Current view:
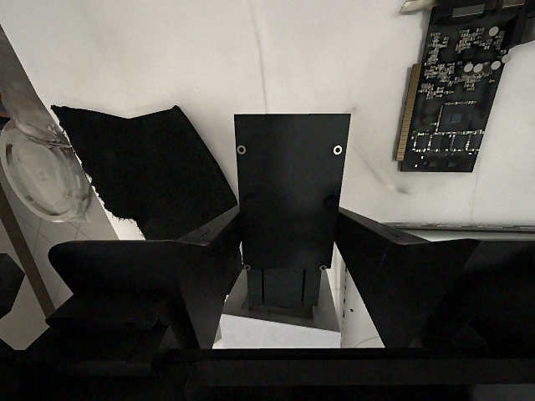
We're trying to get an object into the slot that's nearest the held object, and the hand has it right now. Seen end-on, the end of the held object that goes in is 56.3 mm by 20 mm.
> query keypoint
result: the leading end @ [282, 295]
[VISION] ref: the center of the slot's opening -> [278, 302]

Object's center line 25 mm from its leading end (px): [282, 271]
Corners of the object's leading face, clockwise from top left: [250, 286], [311, 286], [317, 305], [248, 306]
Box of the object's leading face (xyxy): [248, 286, 317, 306]
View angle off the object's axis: 43°
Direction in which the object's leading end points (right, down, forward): [0.01, 0.95, 0.30]
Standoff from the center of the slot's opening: 2.4 mm
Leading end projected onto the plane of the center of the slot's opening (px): [282, 297]
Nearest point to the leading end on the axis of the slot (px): [278, 300]
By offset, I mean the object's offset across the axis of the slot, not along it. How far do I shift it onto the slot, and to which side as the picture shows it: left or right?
3.5 mm to the left
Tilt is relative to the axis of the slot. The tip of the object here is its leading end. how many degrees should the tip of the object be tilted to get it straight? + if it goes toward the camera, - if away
+4°
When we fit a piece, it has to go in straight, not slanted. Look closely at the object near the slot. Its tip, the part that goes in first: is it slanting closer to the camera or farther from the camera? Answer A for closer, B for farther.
B
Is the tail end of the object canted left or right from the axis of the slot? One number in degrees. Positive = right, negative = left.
2
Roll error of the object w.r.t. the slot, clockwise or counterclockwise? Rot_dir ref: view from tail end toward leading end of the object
Counterclockwise
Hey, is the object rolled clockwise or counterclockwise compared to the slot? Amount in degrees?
Counterclockwise, 12°
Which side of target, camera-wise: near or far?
Far.
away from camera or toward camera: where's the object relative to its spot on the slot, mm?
away from camera, 4.7 mm
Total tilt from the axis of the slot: 4°
